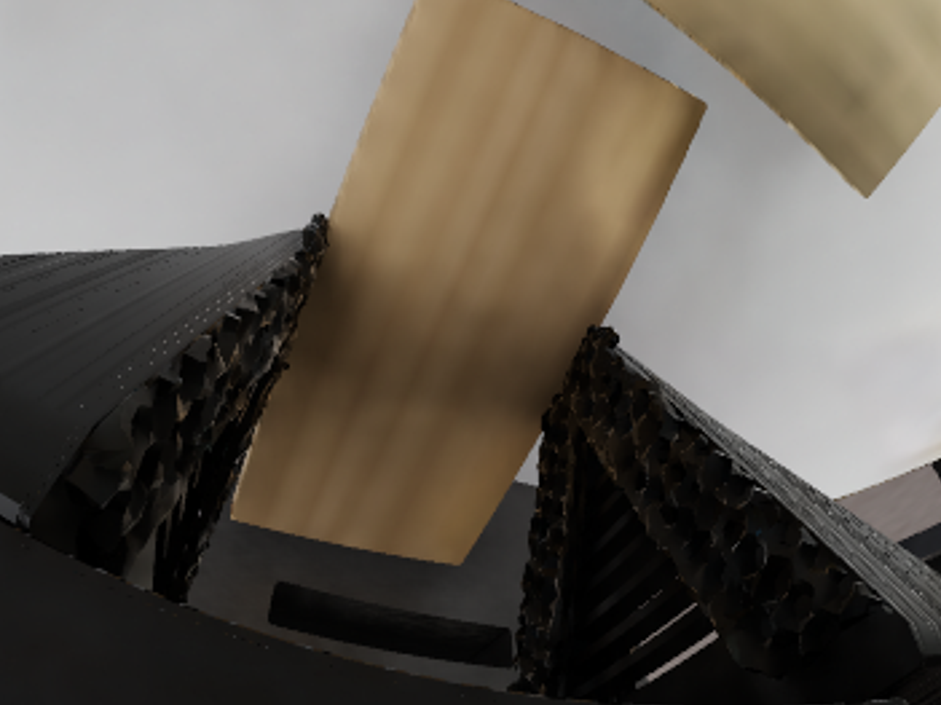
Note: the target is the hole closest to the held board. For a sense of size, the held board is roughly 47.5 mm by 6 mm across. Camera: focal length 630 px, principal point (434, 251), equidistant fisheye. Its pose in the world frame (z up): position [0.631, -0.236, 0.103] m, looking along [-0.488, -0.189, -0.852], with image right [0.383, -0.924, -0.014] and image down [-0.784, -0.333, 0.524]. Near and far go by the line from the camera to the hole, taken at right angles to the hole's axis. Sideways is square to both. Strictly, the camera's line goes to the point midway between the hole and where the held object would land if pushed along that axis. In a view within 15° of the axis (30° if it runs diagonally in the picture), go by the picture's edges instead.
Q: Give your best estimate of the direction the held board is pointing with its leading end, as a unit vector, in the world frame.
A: [-0.97, 0.01, 0.23]
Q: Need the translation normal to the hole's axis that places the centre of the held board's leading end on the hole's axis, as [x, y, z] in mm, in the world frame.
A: [0.0, -14.3, 13.7]
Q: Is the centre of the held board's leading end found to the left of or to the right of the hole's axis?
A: Left
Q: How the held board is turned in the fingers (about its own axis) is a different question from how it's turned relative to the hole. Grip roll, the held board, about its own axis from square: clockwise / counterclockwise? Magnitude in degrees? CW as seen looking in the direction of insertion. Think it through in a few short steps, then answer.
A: Across its leading end, its midline runs from (230, 509) to (458, 556)
Square in the fingers, that would run from (234, 496) to (460, 569)
So it's rolled about 9° counterclockwise
So: Counterclockwise, 9°
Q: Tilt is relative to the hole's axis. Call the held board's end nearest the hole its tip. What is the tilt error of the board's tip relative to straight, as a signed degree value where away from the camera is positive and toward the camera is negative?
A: -12°
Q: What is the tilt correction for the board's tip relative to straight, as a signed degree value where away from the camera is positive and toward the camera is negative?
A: +12°
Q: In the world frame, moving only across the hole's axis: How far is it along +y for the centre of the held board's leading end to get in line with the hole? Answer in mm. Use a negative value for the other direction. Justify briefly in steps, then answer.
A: Move right ≈ 19.0 mm, along [0.00, -0.89, 0.47]
Move to the far side ≈ -5.5 mm, along [0.00, -0.47, -0.89]
y: 19.0 × -0.89 + -5.5 × -0.47 = -14.3 mm
So: -14.3
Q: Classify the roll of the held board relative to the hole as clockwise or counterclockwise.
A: Counterclockwise
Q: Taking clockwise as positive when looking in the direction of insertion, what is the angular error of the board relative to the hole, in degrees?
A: -5°
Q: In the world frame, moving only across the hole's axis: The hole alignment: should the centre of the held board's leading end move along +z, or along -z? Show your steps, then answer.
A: Move right ≈ 19.0 mm, along [0.00, -0.89, 0.47]
Move to the far side ≈ -5.5 mm, along [0.00, -0.47, -0.89]
z: 19.0 × 0.47 + -5.5 × -0.89 = 13.8 mm
So: +z
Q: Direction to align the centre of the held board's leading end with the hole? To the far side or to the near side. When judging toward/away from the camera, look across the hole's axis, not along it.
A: Near side
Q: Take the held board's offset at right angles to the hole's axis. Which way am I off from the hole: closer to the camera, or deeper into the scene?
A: Deeper into the scene.
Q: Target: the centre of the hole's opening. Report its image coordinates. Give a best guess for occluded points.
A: (397, 630)
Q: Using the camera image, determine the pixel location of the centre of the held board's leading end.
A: (349, 537)
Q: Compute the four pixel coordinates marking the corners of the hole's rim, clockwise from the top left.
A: (275, 579), (511, 628), (513, 669), (266, 623)
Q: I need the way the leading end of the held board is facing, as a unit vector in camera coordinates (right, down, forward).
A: [-0.38, 0.88, 0.28]
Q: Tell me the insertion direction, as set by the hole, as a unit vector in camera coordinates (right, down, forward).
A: [-0.38, 0.78, 0.49]
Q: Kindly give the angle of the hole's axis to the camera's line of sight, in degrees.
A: 30°
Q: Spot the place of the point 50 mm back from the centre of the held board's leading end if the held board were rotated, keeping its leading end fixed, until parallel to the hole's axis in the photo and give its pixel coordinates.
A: (451, 367)
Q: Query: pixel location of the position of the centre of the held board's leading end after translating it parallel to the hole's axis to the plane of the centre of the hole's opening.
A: (336, 558)
